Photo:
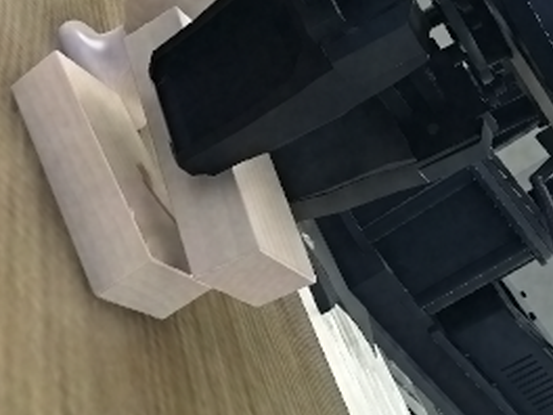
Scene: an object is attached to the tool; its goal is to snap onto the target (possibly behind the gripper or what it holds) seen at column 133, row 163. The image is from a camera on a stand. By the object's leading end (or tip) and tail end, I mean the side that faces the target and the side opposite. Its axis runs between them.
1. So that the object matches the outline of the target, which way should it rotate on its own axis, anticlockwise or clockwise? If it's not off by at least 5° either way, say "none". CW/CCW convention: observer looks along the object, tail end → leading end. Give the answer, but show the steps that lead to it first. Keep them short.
Across its leading end, its midline runs from [153, 65] to [226, 295]
Matched to the target, that would run from [152, 64] to [227, 295]
So it's rolled about 1° clockwise
So: none
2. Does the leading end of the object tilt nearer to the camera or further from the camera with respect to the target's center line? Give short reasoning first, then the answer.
If it were straight, the object would be seen about 77° from end-on
It's seen about 72° from end-on
Its tail end leans 77 - 72 = 5° nearer to the camera, so its leading end points further from the camera
So: further
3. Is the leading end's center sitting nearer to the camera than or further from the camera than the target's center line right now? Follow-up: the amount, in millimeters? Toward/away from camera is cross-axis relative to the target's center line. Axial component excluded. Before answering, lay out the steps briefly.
Leading end at [186, 170], target at [133, 163]
Gap along the axis ≈ 10.5 mm
Pushed straight on, it lands at [149, 196]
Its miss has a component of 6.6 px nearer to the camera
Scale that way ≈ 1.22 px/mm
Offset = 6.6 / 1.22 = 5.4 mm
So: nearer, 5.4 mm
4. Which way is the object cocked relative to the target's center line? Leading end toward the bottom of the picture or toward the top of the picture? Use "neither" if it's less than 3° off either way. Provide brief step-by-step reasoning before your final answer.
Leading end at [186, 170]
10 mm back along its center line: [226, 149]
If it were straight, that would be at [223, 144]
The difference has a component of 5.8 px toward the bottom of the picture
At about 4.66 px/mm, that's 5.8 / 4.66 = 1.2 mm
Its tail end leans asin(1.2 / 10) = 7° that way, so its leading end points toward the top of the picture
So: up
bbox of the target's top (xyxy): [54, 46, 217, 288]
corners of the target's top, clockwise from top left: [54, 46], [120, 93], [217, 288], [152, 258]
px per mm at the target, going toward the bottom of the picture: 4.3
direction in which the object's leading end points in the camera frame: [-0.79, 0.44, 0.43]
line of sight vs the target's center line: 74°
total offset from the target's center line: 9.8 mm
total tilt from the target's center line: 9°
